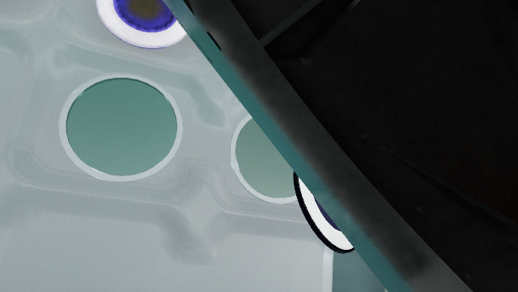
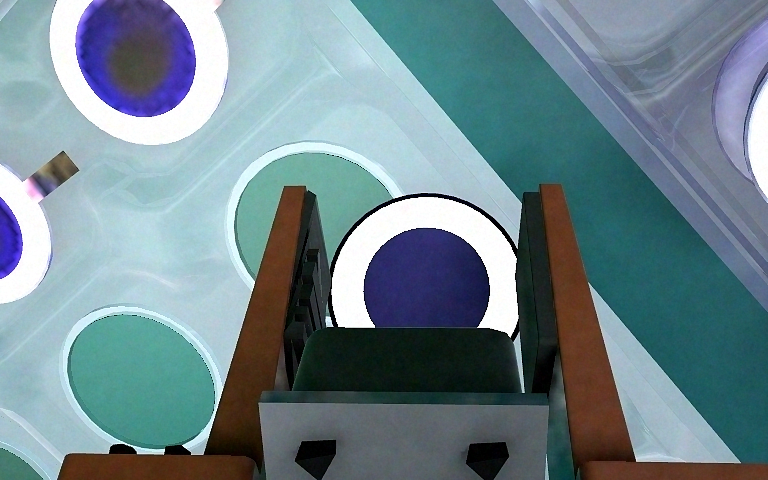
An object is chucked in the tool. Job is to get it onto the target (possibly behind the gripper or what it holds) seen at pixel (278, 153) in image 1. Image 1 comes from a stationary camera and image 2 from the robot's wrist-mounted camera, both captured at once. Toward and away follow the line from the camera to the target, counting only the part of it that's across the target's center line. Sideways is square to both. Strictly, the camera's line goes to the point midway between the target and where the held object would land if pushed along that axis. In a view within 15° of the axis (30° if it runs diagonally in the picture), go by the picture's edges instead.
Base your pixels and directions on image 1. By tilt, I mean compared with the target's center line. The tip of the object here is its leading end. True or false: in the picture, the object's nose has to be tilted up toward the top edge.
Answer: True
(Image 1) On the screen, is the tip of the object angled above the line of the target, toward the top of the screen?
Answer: No
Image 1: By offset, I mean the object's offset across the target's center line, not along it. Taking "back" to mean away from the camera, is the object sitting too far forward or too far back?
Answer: too far back
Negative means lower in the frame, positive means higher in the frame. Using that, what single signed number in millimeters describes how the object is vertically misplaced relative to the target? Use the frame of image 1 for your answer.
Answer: -27 mm
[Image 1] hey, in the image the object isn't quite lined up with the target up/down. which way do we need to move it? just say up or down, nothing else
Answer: up
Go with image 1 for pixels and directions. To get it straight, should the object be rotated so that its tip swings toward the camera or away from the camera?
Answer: Away from the camera
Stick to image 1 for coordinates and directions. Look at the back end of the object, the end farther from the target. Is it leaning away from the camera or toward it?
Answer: Away
